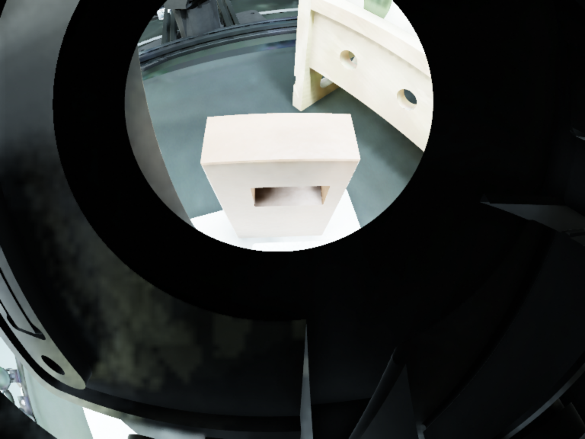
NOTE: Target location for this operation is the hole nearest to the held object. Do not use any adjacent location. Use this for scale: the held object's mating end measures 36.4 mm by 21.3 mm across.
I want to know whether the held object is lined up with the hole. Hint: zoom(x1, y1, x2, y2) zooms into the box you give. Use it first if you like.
zoom(220, 140, 380, 300)
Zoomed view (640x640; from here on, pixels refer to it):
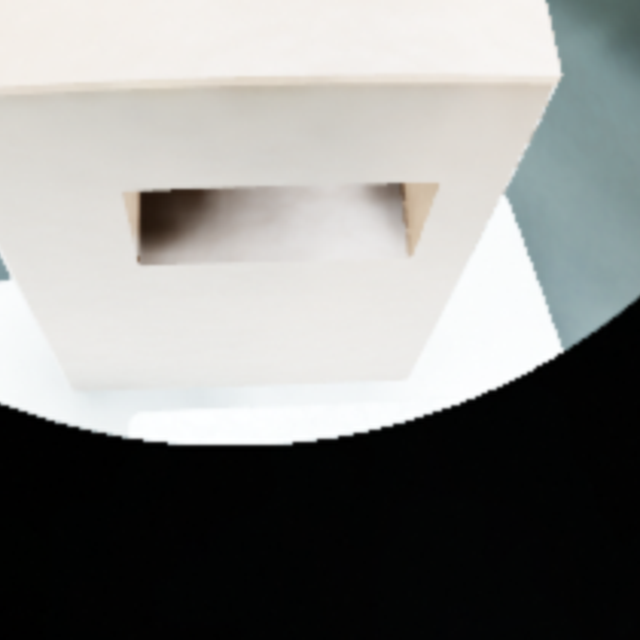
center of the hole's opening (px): [279, 226]
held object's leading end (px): [294, 439]
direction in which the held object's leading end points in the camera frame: [-0.06, -0.88, 0.47]
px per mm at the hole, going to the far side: 3.3
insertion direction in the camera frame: [-0.05, -0.94, 0.34]
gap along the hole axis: 28.8 mm
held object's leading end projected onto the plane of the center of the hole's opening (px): [281, 214]
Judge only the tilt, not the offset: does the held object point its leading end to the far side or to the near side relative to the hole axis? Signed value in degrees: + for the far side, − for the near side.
8
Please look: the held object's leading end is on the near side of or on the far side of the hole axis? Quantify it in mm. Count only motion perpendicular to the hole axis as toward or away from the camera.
near side, 3.4 mm
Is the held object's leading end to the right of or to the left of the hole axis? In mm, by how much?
right, 0.4 mm
